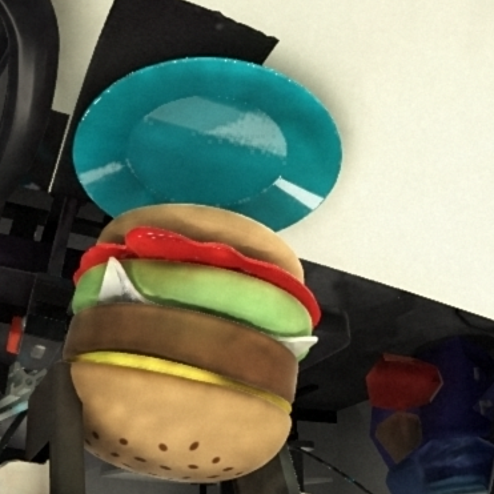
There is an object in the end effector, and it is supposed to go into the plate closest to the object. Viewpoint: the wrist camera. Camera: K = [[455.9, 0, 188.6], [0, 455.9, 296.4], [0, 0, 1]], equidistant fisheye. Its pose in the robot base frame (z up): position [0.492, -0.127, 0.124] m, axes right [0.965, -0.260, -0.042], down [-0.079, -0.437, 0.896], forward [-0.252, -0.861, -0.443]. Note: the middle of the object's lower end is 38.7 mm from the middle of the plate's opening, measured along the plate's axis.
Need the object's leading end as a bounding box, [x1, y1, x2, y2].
[112, 199, 296, 291]
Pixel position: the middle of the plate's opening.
(208, 170)
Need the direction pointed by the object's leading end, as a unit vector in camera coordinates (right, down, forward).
[0.19, -0.92, 0.35]
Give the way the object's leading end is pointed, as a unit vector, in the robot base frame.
[0.17, 0.05, -0.98]
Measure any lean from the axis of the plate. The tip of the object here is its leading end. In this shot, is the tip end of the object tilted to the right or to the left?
It's tilted to the right.
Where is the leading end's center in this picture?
(202, 252)
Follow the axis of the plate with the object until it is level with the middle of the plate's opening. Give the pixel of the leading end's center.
(205, 163)
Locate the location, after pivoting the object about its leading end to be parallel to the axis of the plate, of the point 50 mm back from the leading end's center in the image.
(196, 410)
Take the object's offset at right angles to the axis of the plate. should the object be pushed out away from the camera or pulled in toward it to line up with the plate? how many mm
pushed out away from the camera, 3.8 mm
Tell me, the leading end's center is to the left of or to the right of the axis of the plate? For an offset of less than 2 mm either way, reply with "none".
none
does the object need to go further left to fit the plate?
no
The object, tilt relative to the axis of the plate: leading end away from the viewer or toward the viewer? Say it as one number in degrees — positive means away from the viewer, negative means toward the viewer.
-5
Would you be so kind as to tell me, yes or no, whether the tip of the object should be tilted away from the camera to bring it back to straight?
Yes
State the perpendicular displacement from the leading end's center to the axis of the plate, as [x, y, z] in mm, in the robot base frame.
[0.2, -4.0, 0.0]
